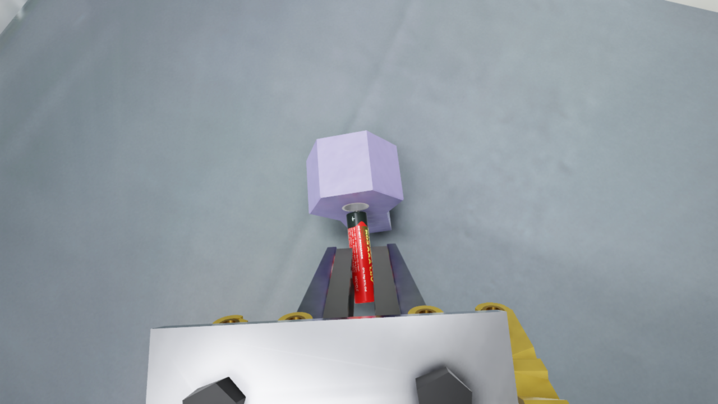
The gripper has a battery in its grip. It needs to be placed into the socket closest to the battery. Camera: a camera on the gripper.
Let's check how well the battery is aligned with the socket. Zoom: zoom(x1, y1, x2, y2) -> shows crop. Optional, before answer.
zoom(300, 170, 410, 280)
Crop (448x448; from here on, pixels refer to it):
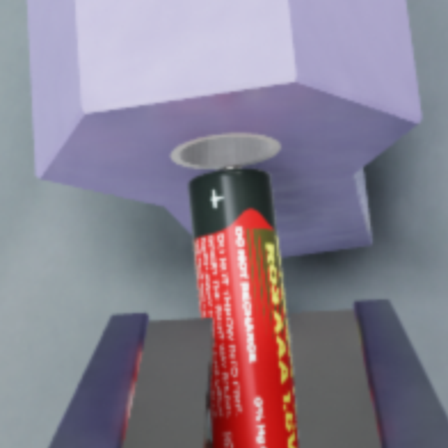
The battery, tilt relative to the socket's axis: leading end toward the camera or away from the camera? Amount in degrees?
toward, 5°
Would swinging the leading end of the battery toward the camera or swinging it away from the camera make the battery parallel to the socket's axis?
away
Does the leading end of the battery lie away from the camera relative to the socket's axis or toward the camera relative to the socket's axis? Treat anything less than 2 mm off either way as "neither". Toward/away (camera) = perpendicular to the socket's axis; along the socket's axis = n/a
neither
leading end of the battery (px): (228, 169)
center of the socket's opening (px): (225, 151)
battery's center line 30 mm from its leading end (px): (254, 416)
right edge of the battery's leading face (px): (269, 165)
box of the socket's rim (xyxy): [179, 136, 272, 166]
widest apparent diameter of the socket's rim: 93 px
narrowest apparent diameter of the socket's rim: 29 px
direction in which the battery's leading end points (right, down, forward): [-0.10, -0.97, 0.24]
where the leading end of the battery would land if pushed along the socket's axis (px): (226, 150)
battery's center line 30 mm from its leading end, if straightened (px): (250, 414)
